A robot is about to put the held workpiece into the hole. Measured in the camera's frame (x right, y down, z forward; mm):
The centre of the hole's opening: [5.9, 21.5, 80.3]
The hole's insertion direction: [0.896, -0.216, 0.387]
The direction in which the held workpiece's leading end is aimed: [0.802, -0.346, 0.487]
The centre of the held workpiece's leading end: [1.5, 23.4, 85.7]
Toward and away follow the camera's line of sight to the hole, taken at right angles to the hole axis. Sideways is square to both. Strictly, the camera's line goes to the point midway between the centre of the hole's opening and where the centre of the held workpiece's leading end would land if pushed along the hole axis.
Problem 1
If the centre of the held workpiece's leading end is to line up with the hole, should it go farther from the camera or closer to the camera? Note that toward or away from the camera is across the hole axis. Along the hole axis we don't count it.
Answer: Closer
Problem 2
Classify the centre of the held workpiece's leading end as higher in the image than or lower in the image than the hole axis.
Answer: Higher
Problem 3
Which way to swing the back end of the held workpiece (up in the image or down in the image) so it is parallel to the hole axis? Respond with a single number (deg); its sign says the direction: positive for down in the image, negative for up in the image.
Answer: -10.1
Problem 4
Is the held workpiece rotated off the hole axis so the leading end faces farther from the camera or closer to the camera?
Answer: Farther
